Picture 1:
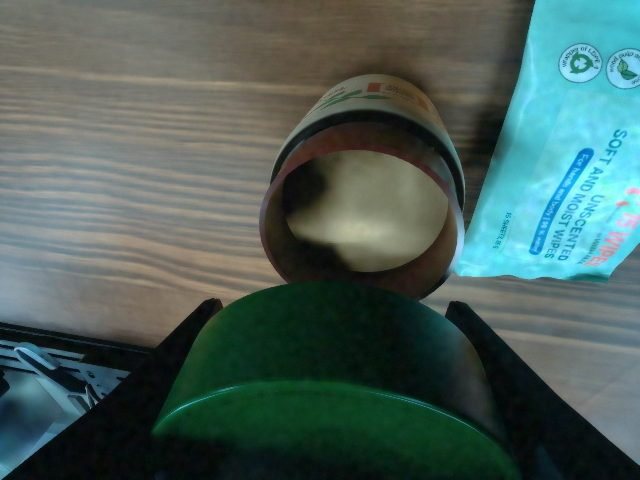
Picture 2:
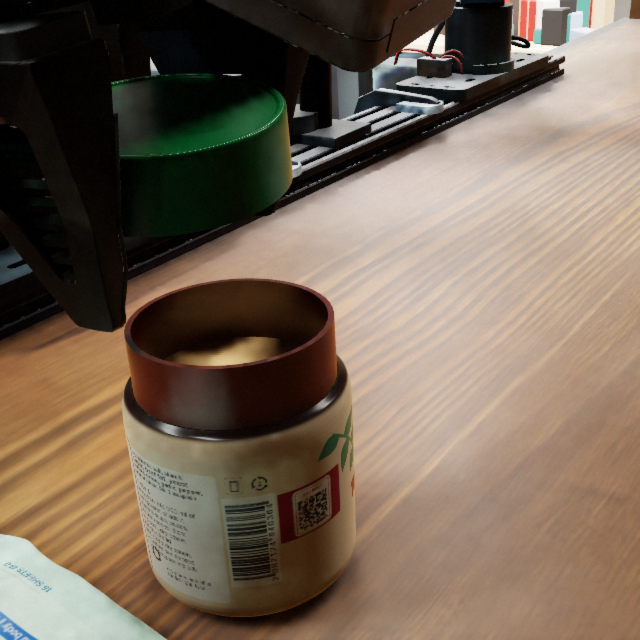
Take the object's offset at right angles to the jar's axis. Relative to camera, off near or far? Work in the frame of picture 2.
Far

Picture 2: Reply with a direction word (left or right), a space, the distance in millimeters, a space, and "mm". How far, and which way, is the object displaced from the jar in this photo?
left 12.0 mm

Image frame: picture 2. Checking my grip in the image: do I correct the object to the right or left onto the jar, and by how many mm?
Right, 12.0 mm

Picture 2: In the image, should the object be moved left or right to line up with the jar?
Right

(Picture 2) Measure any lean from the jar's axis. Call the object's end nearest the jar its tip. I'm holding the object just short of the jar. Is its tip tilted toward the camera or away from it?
Away from the camera.
